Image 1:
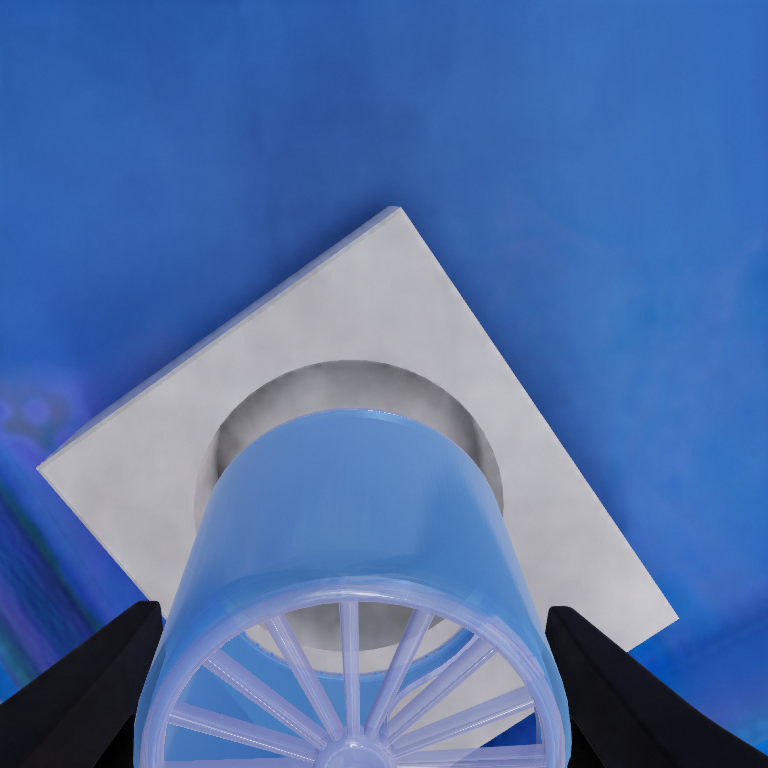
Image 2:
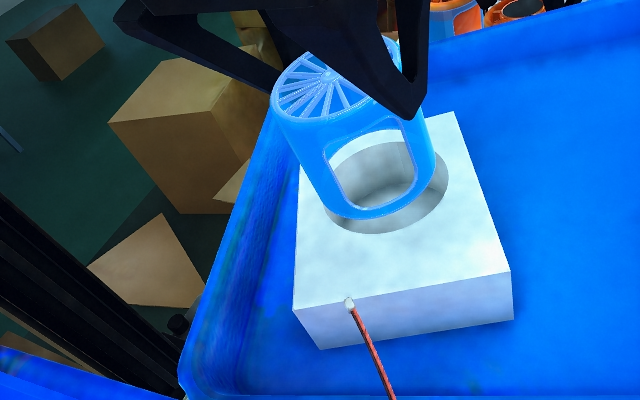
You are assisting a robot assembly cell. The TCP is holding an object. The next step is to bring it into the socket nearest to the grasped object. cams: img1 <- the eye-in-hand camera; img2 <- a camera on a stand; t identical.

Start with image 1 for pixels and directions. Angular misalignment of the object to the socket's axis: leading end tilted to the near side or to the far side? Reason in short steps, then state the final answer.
If it were straight, the object would be seen about 24° from end-on
It's seen about 29° from end-on
Its tail end leans 29 - 24 = 5° to the far side, so its leading end points to the near side
Answer: near side

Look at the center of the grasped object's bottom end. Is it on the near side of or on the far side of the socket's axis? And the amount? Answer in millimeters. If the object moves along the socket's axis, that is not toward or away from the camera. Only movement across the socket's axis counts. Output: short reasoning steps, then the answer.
Image 1: leading end at (352, 550), socket at (350, 511)
Image 2: leading end at (374, 170), socket at (382, 183)
Let g be the gap along the axis, d the offset away from image 1's camera, and s the offset to the right in image 1
s ≈ 0.1 mm
In image 1 it looks 7.2 mm out along the axis: 0.37 g + 0.93 d = 7.2
In image 2 it looks 7.1 mm out along the axis: 0.73 g - 0.52 d - 0.44 s = 7.1
Solving: g = 11.9 mm, d = 3.0 mm
Answer: 3.0 mm to the far side
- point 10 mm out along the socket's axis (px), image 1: (351, 531)
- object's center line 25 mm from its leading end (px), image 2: (357, 131)
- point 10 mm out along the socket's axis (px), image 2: (378, 168)
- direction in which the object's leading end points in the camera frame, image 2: [0.37, 0.62, 0.69]
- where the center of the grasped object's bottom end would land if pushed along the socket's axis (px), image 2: (380, 188)
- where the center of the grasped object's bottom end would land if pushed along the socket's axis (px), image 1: (351, 525)
